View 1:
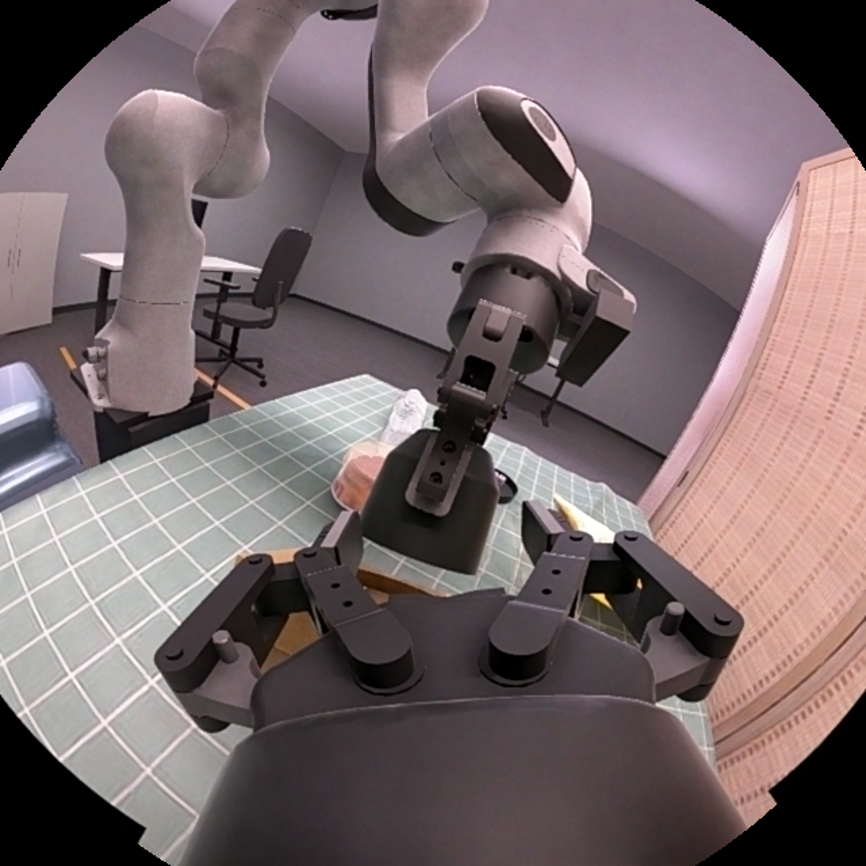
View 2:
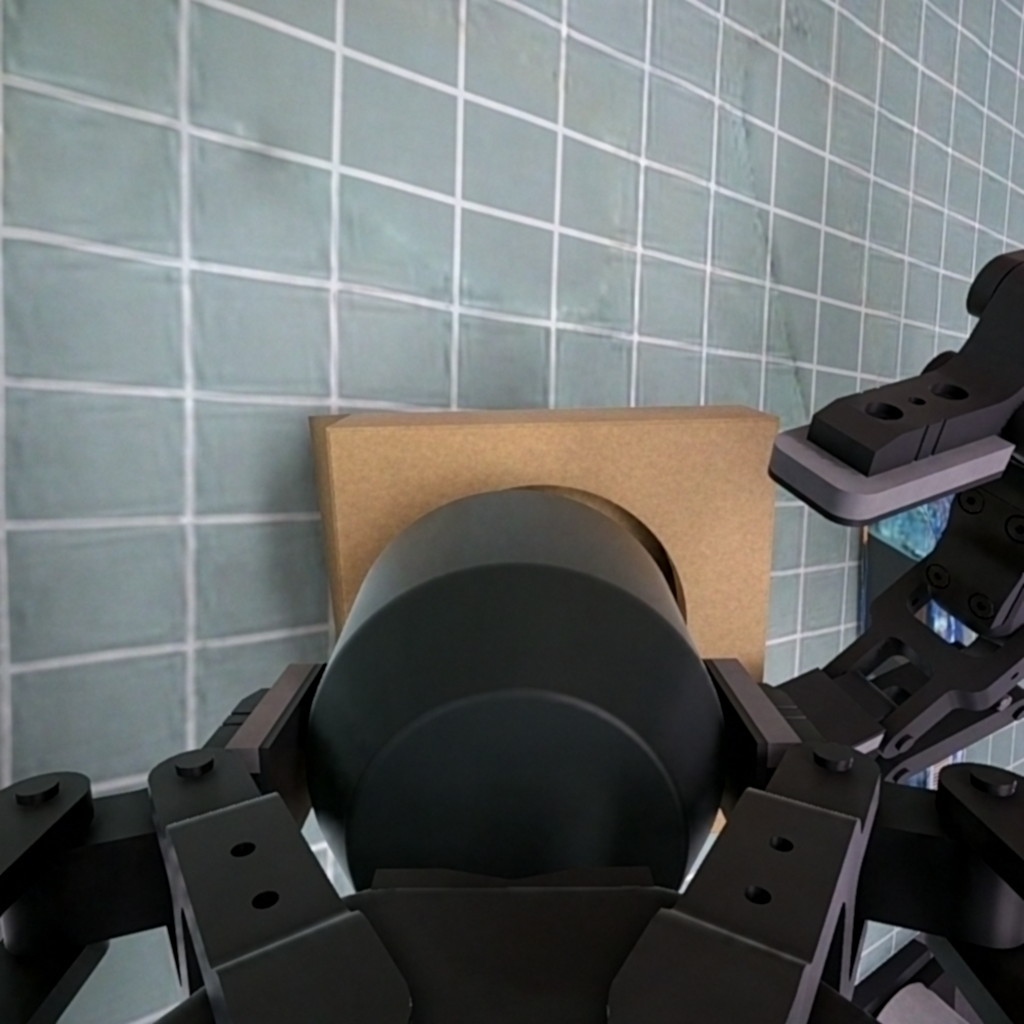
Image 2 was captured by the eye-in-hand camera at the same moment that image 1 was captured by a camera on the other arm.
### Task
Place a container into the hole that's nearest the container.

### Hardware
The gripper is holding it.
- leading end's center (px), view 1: (414, 552)
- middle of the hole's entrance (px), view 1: (391, 590)
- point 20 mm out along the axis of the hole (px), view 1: (402, 558)
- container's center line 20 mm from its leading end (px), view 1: (426, 520)
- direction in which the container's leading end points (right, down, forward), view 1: [-0.35, 0.91, -0.24]
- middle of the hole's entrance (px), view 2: (540, 627)
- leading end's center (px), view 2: (514, 651)
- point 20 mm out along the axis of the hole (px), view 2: (543, 660)
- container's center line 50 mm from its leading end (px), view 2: (516, 773)
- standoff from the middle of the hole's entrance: 25.3 mm
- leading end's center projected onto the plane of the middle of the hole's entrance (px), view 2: (514, 611)
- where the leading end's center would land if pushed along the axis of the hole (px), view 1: (400, 591)
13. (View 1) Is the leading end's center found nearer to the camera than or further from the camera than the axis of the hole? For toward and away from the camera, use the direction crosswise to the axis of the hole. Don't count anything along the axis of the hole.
further
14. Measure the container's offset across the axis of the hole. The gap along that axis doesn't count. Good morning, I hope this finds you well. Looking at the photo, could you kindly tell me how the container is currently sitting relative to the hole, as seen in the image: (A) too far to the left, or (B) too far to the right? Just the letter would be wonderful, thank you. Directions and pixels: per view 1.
B
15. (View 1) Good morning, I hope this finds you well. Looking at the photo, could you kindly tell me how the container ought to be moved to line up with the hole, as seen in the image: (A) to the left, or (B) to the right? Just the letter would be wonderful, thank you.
A
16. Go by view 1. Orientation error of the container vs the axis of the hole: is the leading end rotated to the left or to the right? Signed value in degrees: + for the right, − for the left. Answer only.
-1.3
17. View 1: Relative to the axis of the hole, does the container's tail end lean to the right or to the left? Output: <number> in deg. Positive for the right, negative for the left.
1.3
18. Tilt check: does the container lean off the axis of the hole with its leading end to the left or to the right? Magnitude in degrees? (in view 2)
left, 0.1 degrees
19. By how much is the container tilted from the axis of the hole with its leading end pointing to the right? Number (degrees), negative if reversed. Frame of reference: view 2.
-0.1
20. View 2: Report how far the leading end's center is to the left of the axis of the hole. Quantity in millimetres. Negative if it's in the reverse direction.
6.8
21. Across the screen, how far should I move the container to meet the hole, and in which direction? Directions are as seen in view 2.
6.8 mm to the right
